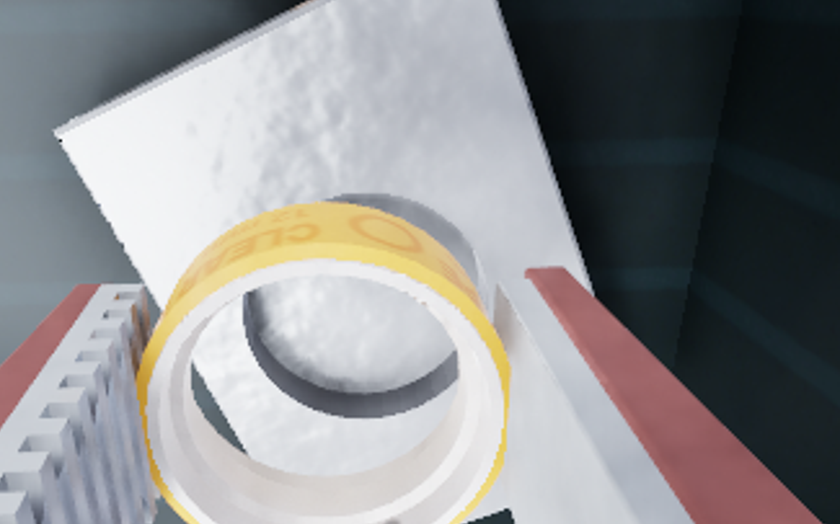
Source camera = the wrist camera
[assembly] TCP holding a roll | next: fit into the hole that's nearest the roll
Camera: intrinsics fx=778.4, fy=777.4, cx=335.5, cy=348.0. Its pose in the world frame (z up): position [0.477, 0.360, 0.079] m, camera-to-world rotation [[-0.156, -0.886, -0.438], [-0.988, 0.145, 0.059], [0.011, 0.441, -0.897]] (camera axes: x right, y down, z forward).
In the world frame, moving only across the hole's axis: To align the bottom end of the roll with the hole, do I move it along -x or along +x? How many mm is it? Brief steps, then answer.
Move right ≈ 5.2 mm, along [-0.10, -1.00, 0.00]
Move to the far side ≈ 8.5 mm, along [-1.00, 0.10, 0.00]
x: 5.2 × -0.1 + 8.5 × -1.0 = -9.0 mm
Final answer: 9.0 mm -x
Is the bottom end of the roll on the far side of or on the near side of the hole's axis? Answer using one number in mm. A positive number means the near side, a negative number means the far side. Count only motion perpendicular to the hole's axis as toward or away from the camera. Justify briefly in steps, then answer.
Leading end at [325, 360], hole at [365, 313]
Gap along the axis ≈ 30.7 mm
Pushed straight in, it lands at [325, 260]
Its miss has a component of 55.2 px to the near side
Scale that way ≈ 6.52 px/mm
Offset = 55.2 / 6.52 = 8.5 mm
Final answer: 8.5
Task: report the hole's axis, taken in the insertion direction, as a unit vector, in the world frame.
[0.00, 0.00, -1.00]
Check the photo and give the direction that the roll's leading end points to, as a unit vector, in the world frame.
[0.00, 0.01, -1.00]
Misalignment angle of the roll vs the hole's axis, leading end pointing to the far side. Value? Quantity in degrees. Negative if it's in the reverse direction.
0
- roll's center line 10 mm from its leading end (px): [325, 409]
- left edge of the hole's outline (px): [242, 321]
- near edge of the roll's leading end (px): [313, 200]
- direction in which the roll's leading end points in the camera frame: [-0.02, -0.44, 0.90]
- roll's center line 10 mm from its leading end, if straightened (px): [324, 408]
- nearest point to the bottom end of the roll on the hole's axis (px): [377, 426]
